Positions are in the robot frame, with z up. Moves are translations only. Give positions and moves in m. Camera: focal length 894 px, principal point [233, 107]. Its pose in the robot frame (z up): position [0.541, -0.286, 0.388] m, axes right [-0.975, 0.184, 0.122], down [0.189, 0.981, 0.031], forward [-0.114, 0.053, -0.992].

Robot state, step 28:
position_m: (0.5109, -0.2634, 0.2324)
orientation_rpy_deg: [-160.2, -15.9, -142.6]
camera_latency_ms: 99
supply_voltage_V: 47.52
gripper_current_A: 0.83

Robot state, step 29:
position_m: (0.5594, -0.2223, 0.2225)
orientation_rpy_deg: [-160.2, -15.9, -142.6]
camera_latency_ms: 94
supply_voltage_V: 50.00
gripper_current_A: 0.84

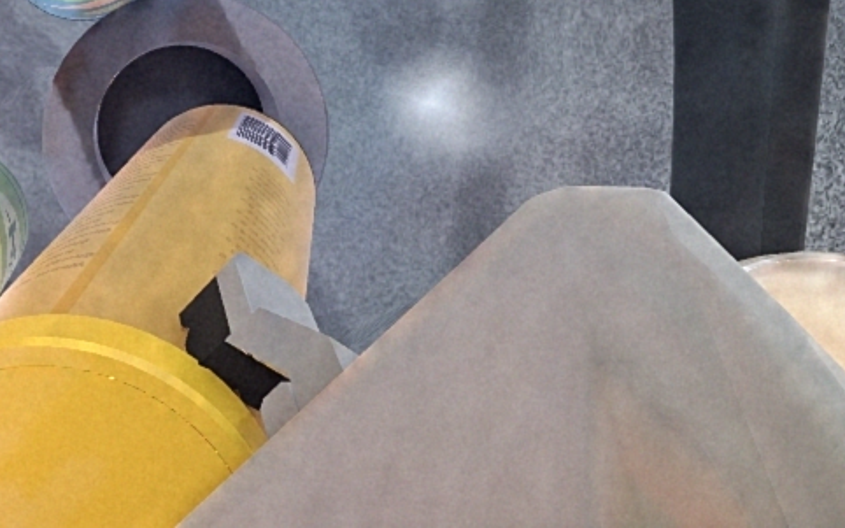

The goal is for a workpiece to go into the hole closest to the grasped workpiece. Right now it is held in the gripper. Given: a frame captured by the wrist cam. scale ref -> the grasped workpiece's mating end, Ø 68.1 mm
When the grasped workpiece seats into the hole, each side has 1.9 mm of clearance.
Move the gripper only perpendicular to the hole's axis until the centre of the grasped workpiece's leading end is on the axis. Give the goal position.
(0.5678, -0.2450, 0.2225)
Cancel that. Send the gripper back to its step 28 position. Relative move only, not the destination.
(-0.0485, -0.0411, 0.0099)
